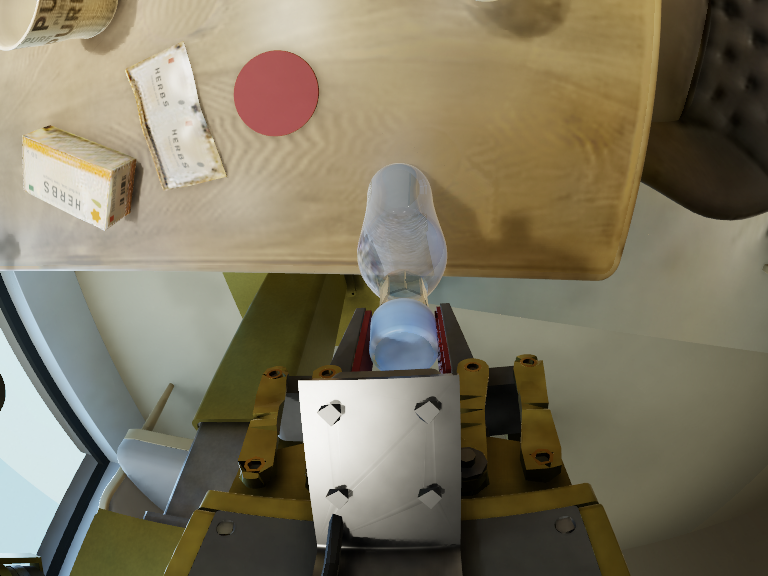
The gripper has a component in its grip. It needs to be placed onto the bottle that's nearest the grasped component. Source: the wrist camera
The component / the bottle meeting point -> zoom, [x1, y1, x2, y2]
[330, 260, 460, 390]
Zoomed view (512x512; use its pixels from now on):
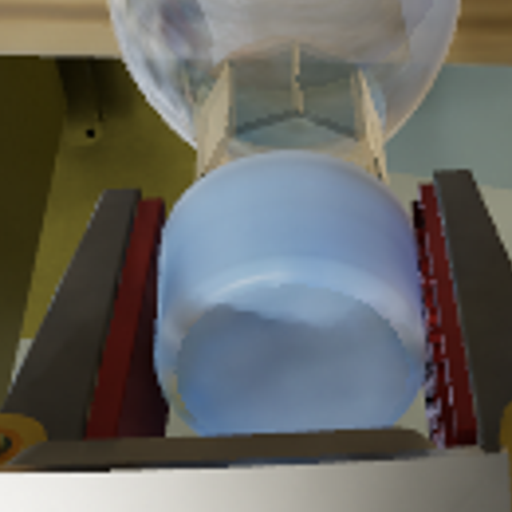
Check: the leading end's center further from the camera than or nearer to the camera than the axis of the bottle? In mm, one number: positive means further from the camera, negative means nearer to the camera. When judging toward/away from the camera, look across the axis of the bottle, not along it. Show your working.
Leading end at (288, 252), bottle at (292, 190)
Gap along the axis ≈ 20.8 mm
Pushed straight on, it lands at (287, 159)
Its miss has a component of 31.2 px nearer to the camera
Scale that way ≈ 6.06 px/mm
Offset = 31.2 / 6.06 = 5.1 mm
So: -5.1
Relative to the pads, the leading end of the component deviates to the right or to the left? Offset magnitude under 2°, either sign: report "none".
none
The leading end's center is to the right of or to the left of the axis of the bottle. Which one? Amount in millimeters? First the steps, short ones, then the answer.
Leading end at (288, 252), bottle at (292, 190)
Gap along the axis ≈ 20.8 mm
Pushed straight on, it lands at (287, 159)
Its miss has a component of 5.1 px to the left
Scale that way ≈ 7.33 px/mm
Offset = 5.1 / 7.33 = 0.7 mm
So: Left, 0.7 mm
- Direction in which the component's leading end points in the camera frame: [0.02, -0.54, 0.84]
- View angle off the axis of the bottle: 35°
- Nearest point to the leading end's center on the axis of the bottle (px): (294, 284)
